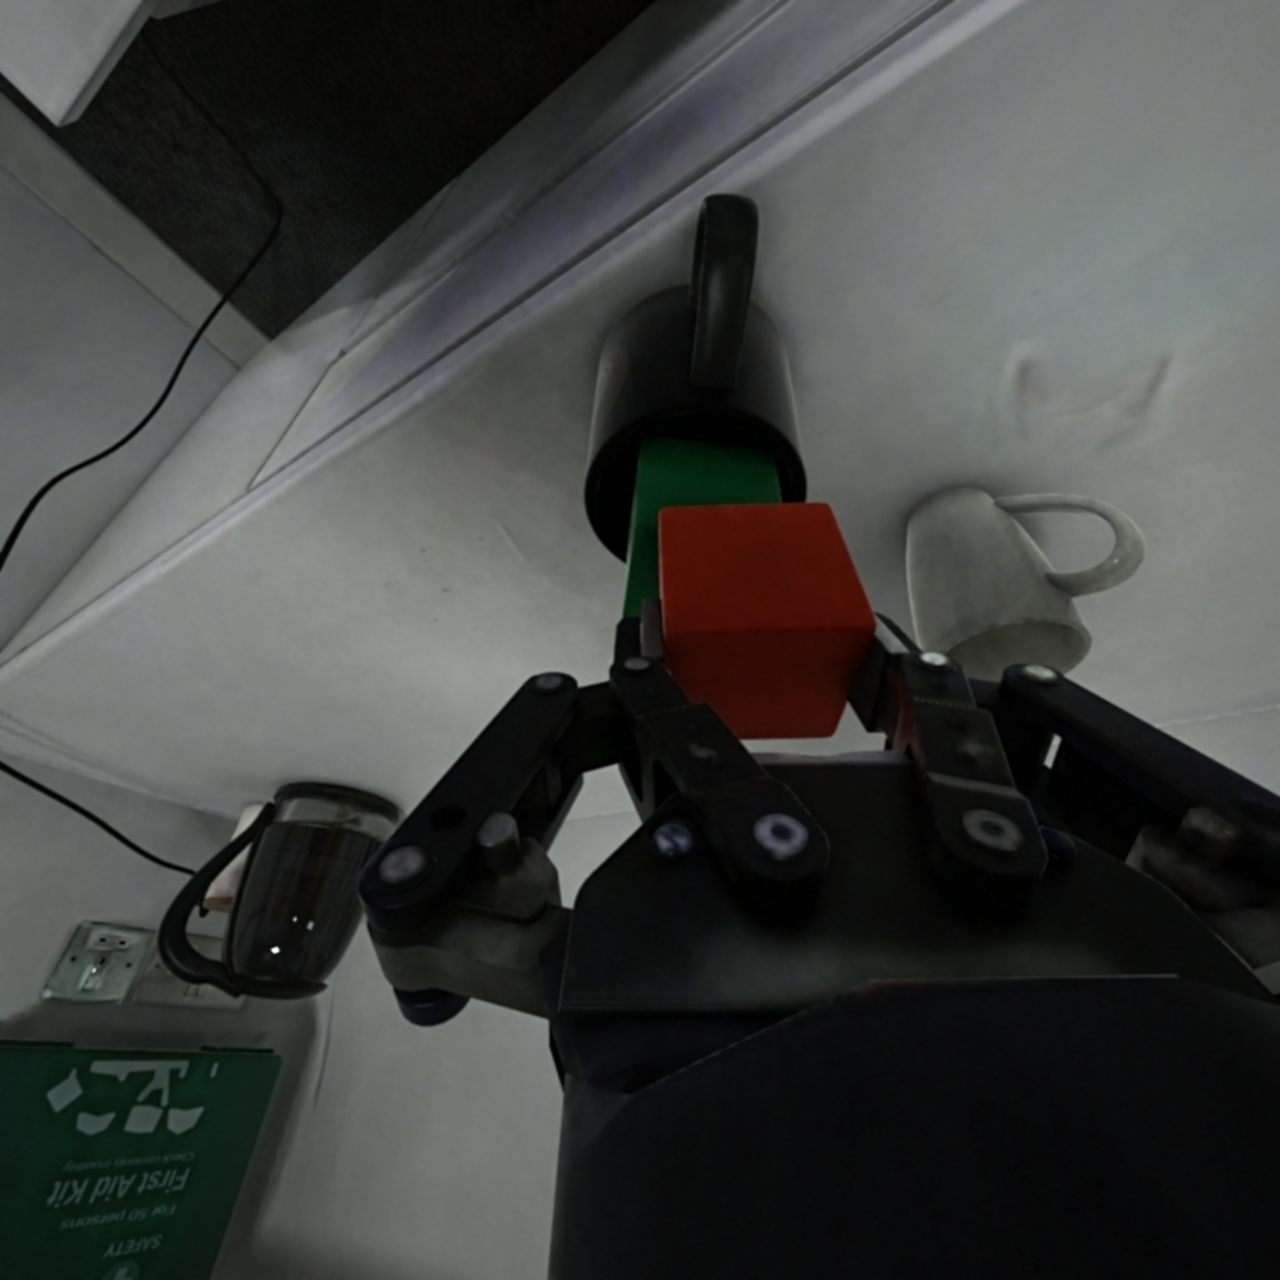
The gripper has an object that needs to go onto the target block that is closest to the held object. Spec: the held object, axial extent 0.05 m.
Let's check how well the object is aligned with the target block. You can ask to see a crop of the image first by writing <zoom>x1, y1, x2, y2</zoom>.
<zoom>560, 380, 980, 800</zoom>
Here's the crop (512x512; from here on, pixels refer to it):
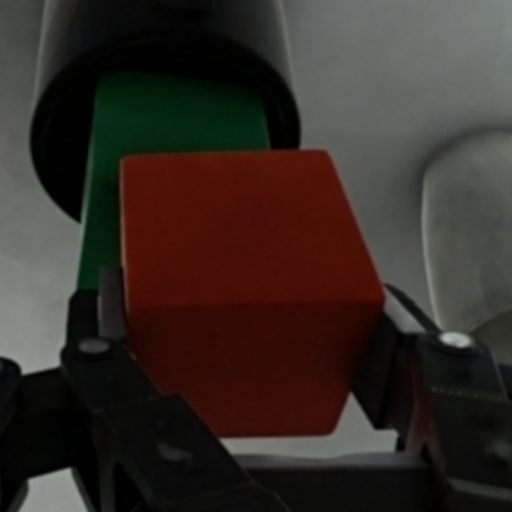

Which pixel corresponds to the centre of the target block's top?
(167, 253)

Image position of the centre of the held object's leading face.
(215, 228)

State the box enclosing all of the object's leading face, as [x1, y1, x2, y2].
[120, 146, 329, 294]

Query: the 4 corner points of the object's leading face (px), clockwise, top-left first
(120, 153), (329, 146), (293, 289), (122, 294)

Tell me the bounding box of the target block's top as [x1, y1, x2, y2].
[74, 181, 280, 312]

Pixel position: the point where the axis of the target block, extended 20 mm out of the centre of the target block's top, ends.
(168, 310)

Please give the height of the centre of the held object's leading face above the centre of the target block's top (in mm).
4 mm

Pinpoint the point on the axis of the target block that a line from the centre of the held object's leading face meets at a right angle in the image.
(168, 265)

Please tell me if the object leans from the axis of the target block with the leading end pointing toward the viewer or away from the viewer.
away

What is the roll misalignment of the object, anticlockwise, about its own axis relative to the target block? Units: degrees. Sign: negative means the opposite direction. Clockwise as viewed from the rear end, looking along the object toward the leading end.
9

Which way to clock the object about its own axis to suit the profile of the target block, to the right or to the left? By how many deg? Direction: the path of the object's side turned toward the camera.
right, 9°

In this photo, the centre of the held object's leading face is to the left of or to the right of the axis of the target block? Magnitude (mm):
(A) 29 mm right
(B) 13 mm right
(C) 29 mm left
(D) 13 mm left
B

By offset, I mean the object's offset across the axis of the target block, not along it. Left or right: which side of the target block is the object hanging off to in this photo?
right

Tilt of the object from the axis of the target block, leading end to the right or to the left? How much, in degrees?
left, 4°

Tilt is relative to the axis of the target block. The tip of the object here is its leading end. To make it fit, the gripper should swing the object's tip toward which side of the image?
Right

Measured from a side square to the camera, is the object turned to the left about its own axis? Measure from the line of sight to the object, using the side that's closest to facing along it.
no

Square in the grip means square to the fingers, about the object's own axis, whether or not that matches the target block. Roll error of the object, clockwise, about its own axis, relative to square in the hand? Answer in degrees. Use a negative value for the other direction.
-1

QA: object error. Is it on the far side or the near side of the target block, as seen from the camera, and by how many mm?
Near side, 14 mm

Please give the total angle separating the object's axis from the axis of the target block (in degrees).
7°
